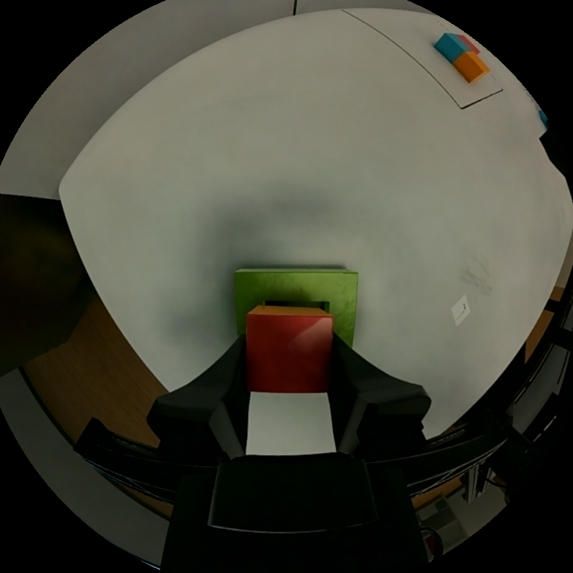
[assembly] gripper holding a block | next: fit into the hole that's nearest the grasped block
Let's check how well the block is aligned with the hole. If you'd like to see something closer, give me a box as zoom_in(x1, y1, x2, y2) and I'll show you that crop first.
zoom_in(210, 240, 380, 410)
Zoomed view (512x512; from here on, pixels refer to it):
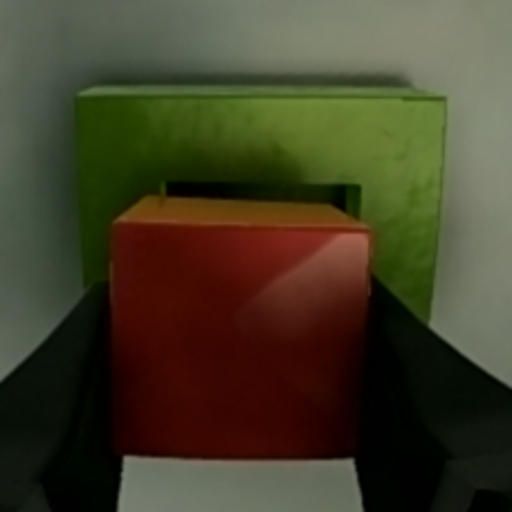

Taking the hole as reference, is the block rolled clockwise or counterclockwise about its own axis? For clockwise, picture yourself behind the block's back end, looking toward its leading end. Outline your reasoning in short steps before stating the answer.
Across its leading end, its midline runs from (143, 288) to (327, 293)
Matched to the hole, that would run from (143, 290) to (328, 290)
So it's rolled about 2° clockwise
=> Clockwise

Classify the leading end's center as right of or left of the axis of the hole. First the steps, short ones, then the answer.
Leading end at (235, 291), hole at (260, 277)
Gap along the axis ≈ 8.8 mm
Pushed straight in, it lands at (234, 276)
Its miss has a component of 25.2 px left
Scale that way ≈ 4.37 px/mm
Offset = 25.2 / 4.37 = 5.8 mm
=> Left

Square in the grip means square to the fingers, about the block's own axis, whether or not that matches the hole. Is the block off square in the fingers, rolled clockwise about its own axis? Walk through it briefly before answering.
Across its leading end, its midline runs from (143, 288) to (327, 293)
Square in the fingers, that would run from (143, 292) to (328, 288)
So it's rolled about 3° clockwise
=> Yes

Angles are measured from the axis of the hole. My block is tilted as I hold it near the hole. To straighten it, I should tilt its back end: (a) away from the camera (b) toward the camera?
a

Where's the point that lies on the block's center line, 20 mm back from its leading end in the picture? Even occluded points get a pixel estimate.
(237, 316)

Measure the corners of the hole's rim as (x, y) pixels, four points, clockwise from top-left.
(159, 181), (361, 180), (350, 360), (164, 363)

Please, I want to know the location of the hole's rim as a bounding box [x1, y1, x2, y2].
[159, 180, 361, 363]

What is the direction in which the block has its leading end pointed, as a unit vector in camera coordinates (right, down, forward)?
[-0.01, 0.01, 1.00]

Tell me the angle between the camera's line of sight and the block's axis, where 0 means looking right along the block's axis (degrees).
13°

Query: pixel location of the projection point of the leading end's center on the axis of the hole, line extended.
(262, 291)
